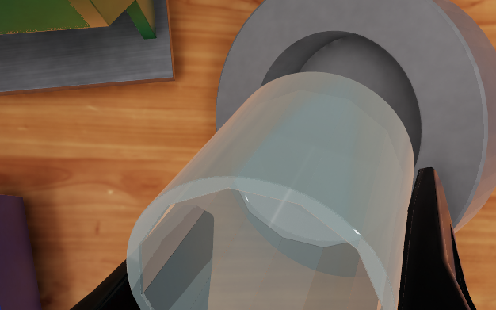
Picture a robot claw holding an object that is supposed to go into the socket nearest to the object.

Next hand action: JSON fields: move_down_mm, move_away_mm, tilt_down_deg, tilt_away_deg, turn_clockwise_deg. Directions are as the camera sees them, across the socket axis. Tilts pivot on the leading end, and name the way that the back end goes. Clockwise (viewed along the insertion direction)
{"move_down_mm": -10.0, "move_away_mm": 0.8, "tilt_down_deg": -22, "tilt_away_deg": 14, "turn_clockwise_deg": 0}
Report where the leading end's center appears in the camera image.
[318, 163]
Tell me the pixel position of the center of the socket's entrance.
[329, 129]
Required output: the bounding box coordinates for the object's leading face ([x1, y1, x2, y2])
[229, 71, 414, 241]
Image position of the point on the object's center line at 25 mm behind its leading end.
[299, 203]
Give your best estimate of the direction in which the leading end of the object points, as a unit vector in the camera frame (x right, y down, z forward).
[0.25, -0.46, 0.85]
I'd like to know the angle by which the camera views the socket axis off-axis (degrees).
30.3
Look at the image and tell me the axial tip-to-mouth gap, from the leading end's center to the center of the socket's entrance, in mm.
12.8
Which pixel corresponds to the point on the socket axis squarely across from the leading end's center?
[309, 132]
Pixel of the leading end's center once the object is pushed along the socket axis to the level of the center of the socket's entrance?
[337, 157]
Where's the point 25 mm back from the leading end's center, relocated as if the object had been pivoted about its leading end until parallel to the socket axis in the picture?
[271, 174]
